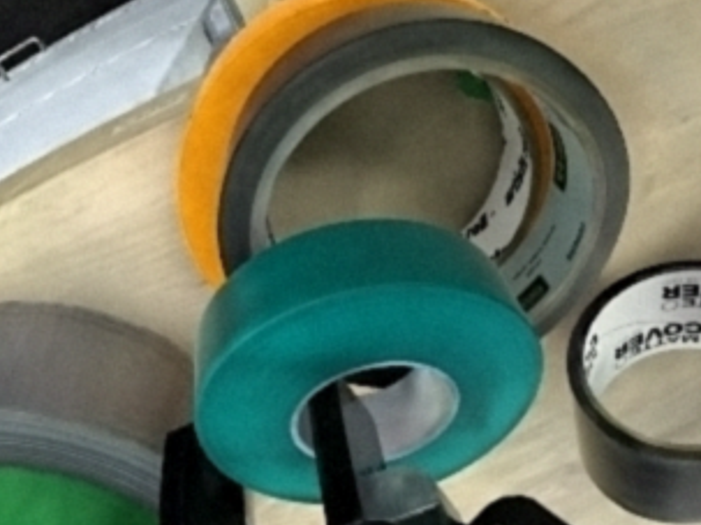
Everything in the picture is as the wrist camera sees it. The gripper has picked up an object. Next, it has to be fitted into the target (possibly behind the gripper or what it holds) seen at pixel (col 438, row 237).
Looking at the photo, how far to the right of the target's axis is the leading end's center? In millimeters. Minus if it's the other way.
-24.7
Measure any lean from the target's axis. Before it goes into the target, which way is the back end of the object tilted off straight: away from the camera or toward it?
The back end is tilted 4° away from the camera.
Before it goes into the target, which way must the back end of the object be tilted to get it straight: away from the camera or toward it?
The back end must be tilted 4° toward the camera.
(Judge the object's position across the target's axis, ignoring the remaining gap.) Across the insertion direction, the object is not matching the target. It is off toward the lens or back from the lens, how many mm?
Back from the lens, 18.0 mm.
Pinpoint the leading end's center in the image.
(358, 350)
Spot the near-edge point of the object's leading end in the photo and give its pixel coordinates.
(305, 228)
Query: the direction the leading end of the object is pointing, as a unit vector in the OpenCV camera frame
[-0.25, -0.52, 0.82]
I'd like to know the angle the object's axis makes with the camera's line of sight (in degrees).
48°
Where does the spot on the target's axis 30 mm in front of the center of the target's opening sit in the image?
(481, 326)
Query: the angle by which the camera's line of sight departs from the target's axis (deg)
36°
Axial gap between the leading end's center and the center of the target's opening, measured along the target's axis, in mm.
7.0 mm
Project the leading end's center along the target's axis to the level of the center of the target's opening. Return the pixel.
(353, 330)
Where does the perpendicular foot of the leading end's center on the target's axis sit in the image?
(446, 254)
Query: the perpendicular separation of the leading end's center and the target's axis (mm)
30.6 mm
